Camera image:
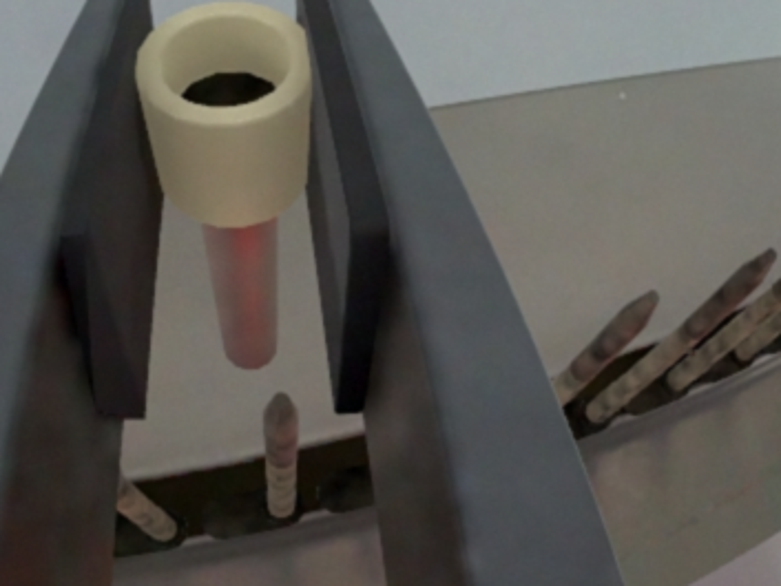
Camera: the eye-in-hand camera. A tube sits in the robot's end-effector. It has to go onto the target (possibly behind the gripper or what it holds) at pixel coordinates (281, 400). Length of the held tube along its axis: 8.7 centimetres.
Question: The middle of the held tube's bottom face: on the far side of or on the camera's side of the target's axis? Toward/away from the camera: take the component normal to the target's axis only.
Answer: far side
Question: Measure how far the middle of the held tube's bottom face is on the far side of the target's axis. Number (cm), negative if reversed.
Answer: 1.16
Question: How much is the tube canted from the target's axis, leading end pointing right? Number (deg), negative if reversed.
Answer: 0
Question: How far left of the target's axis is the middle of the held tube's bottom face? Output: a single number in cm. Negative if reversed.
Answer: 0.60
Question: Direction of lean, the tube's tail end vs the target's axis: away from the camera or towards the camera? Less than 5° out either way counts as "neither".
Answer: neither
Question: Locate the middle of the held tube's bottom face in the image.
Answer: (250, 344)
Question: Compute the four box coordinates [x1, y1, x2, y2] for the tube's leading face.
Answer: [223, 320, 277, 369]
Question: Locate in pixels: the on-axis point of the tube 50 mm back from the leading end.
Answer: (239, 224)
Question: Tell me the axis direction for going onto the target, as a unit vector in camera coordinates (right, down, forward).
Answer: [0.03, 0.57, 0.82]
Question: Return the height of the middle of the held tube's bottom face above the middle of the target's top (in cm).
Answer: 0.61 cm
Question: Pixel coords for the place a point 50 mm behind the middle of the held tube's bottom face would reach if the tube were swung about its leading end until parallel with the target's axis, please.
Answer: (237, 221)
